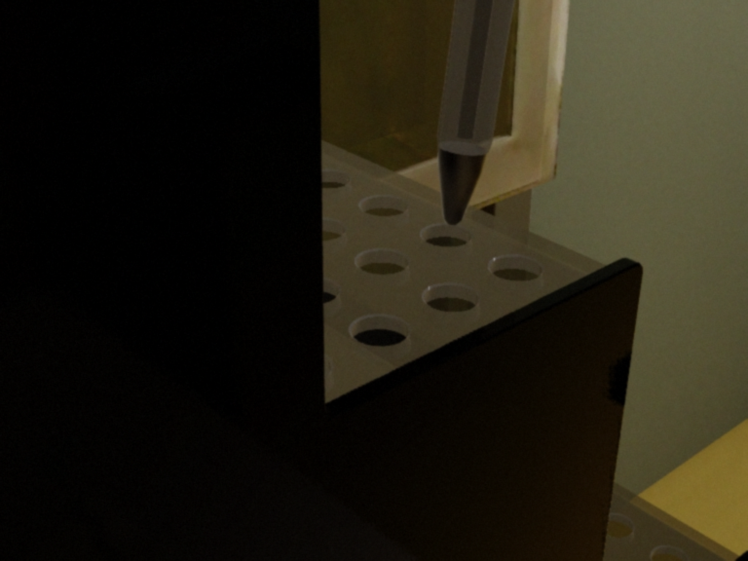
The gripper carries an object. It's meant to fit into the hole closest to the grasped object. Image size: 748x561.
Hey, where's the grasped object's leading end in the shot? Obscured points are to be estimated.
(451, 223)
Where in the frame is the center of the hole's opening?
(451, 297)
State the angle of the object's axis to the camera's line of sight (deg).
72
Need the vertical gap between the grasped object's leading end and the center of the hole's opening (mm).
16.2
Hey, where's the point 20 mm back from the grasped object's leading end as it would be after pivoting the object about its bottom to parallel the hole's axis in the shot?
(454, 125)
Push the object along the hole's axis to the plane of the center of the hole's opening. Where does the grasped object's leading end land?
(449, 296)
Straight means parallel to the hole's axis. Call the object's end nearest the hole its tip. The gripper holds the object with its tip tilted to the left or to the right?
The tip is tilted to the left.
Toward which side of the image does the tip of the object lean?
Left
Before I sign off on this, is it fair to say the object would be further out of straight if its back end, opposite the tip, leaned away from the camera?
Yes
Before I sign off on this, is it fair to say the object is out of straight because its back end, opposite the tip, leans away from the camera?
Yes
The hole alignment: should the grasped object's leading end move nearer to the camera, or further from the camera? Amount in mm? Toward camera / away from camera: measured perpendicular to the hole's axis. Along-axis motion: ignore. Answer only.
0.5 mm nearer
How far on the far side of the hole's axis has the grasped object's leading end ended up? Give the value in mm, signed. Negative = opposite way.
0.5
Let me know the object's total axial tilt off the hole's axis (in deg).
10
